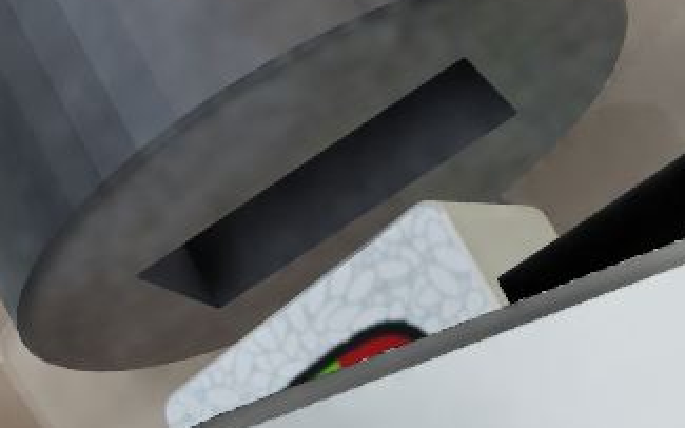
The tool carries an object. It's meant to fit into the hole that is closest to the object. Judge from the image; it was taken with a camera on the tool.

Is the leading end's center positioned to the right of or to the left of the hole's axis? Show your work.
Leading end at (343, 299), hole at (332, 192)
Gap along the axis ≈ 10.4 mm
Pushed straight in, it lands at (295, 214)
Its miss has a component of 43.1 px left
Scale that way ≈ 9.91 px/mm
Offset = 43.1 / 9.91 = 4.3 mm
So: Left

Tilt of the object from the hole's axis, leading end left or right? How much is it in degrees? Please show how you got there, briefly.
Leading end at (343, 299)
10 mm back along its center line: (392, 385)
If it were straight, that would be at (392, 385)
The difference has a component of 0.1 px left
At about 10.26 px/mm, that's 0.1 / 10.26 = 0.0 mm
Its rear end leans asin(0.0 / 10) = 0° that way
So: 0°

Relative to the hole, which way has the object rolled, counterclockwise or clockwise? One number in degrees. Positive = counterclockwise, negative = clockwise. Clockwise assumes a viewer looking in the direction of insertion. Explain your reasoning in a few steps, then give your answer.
Across its leading end, its midline runs from (217, 397) to (482, 193)
Matched to the hole, that would run from (192, 396) to (501, 199)
So it's rolled about 16° counterclockwise
So: 16

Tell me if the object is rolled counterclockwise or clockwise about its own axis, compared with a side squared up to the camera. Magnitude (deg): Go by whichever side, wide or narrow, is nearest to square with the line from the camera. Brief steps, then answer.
Across its leading end, its midline runs from (217, 397) to (482, 193)
Square to the camera, that would run from (181, 391) to (506, 207)
So it's rolled about 28° counterclockwise
So: 28° counterclockwise
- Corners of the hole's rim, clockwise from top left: (134, 276), (464, 56), (518, 113), (218, 309)
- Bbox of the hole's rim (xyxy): [134, 56, 518, 309]
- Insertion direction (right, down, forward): [-0.46, -0.82, 0.34]
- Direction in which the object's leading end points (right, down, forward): [-0.46, -0.83, 0.32]
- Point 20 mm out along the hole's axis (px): (429, 359)
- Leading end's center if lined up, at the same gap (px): (381, 277)
